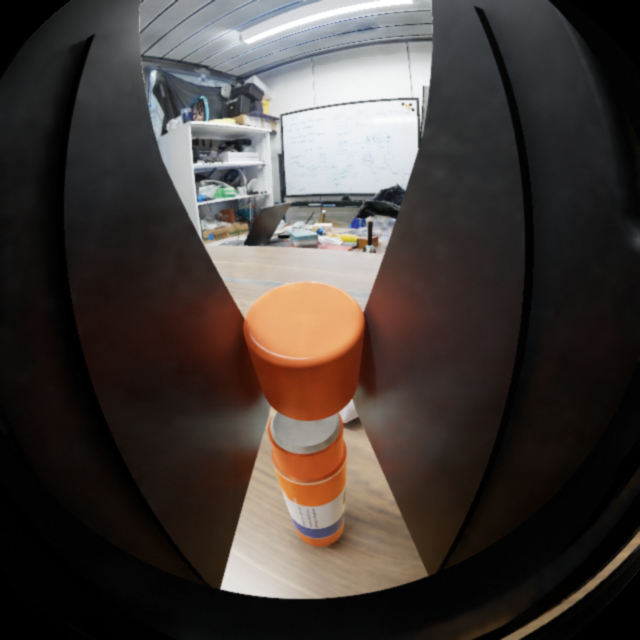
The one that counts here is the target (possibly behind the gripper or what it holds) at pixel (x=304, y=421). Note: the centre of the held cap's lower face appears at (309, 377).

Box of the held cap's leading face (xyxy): [261, 341, 357, 421]
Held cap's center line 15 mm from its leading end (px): (305, 342)
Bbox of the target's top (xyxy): [269, 397, 340, 449]
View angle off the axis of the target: 42°
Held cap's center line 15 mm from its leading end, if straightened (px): (305, 331)
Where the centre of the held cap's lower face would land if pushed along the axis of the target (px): (313, 420)
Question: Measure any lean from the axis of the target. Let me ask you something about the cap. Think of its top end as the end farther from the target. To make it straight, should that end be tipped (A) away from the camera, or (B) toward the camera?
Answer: A
